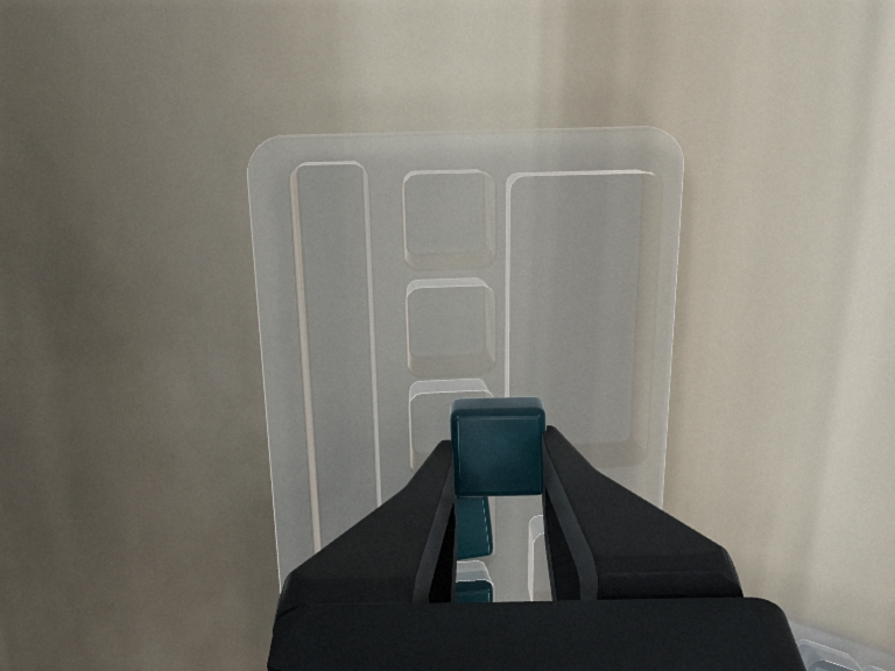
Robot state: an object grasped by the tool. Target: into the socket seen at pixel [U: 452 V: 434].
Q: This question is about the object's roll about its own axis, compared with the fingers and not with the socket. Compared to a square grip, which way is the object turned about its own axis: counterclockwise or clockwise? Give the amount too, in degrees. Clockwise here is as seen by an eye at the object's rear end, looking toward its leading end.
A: clockwise, 1 deg

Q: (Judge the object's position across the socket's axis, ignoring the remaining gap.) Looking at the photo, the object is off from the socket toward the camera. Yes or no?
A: Yes

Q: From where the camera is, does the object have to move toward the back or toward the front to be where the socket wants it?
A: back

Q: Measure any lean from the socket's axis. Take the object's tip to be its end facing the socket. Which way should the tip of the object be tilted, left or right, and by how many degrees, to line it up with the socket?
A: Left, 6 degrees

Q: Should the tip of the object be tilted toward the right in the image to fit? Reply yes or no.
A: no

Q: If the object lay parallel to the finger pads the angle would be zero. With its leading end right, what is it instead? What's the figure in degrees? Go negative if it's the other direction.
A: -1

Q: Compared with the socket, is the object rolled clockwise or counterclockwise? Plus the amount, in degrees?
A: counterclockwise, 1 deg

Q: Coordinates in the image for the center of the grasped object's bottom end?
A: (497, 437)

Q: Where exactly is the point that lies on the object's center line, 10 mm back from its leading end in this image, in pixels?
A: (498, 456)

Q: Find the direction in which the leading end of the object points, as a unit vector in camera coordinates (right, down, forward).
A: [0.02, -0.29, 0.96]

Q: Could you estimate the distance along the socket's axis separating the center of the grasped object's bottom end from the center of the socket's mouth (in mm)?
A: 30 mm

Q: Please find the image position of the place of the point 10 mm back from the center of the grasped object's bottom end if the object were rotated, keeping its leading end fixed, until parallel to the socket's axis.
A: (504, 456)

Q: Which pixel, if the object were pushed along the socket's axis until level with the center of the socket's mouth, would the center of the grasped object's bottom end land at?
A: (479, 389)

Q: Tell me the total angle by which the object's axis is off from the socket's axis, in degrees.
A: 7 deg
